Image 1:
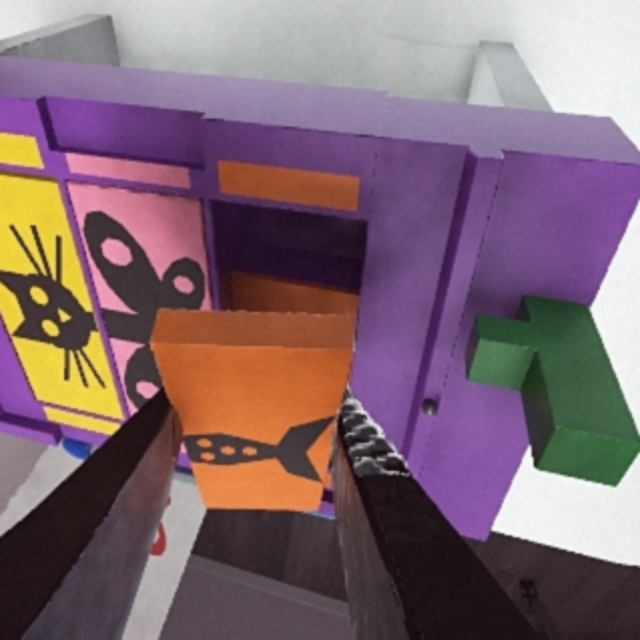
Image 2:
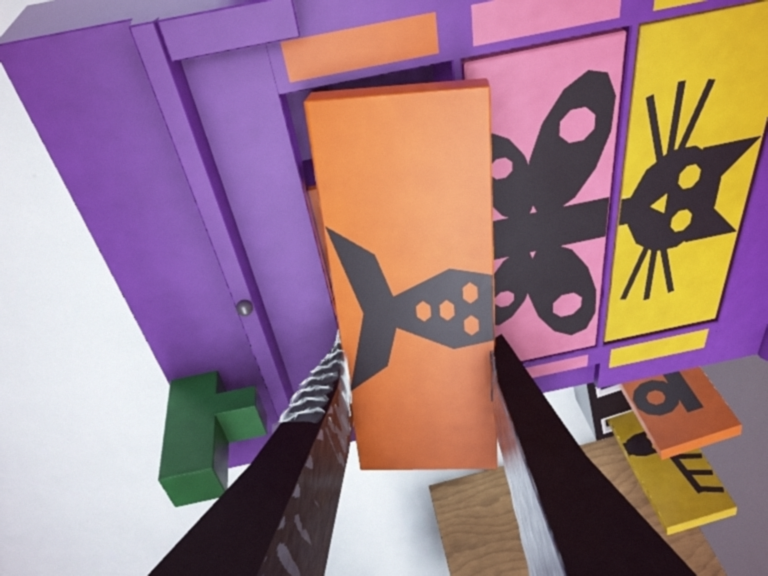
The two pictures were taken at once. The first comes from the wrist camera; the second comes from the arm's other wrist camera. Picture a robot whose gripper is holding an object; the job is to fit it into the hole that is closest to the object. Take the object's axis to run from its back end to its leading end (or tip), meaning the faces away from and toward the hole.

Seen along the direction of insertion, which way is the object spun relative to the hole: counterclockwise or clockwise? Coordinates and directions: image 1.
It's spun clockwise.
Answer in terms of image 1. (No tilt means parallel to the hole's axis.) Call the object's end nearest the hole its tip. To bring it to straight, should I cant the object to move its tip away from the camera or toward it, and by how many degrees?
Tip away from the camera, 9°
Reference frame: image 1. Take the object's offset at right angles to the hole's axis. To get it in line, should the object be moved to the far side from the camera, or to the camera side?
To the camera side, 3 mm.
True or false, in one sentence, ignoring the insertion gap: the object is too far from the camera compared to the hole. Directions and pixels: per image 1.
True, it is too far from the camera.
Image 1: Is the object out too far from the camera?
Yes
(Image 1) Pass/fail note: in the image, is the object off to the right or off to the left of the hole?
Off to the left
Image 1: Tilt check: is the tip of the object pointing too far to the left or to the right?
left
